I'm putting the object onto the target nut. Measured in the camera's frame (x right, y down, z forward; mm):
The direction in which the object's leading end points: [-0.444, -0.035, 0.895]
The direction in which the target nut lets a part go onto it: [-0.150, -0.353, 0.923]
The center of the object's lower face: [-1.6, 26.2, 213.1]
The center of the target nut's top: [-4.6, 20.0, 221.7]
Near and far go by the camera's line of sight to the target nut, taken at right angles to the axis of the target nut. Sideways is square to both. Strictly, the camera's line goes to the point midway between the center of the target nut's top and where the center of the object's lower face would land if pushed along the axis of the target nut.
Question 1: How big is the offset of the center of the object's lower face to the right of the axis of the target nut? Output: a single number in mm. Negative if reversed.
0.7
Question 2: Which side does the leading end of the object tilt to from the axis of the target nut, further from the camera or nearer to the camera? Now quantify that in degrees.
12° further
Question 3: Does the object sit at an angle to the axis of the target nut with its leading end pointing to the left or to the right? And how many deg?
22° left
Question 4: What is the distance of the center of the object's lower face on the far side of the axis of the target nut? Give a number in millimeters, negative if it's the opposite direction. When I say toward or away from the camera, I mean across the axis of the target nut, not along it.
3.0
